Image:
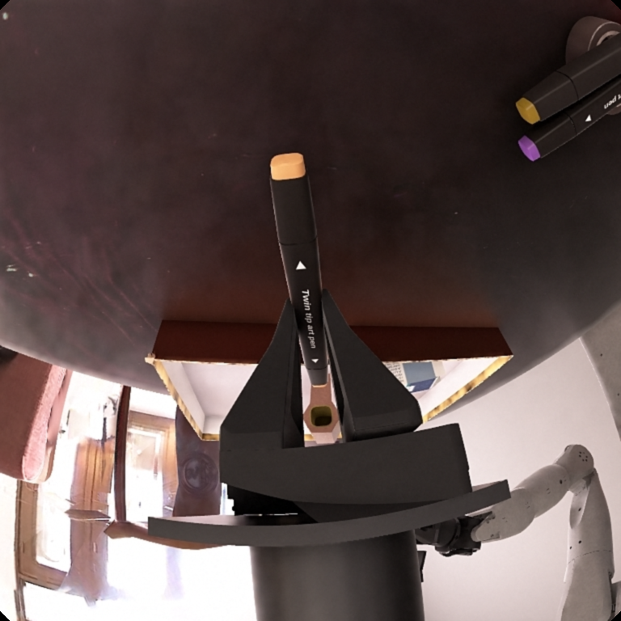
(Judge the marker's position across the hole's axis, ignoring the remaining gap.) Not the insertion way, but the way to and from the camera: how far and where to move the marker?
3 mm farther from the camera
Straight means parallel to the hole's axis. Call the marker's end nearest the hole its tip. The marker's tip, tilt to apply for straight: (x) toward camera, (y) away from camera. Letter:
y
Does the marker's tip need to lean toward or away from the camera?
It needs to lean away from the camera.
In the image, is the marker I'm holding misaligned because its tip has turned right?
No
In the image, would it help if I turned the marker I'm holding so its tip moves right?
Yes
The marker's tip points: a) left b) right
a
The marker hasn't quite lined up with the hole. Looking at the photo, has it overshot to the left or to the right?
It has overshot to the right.
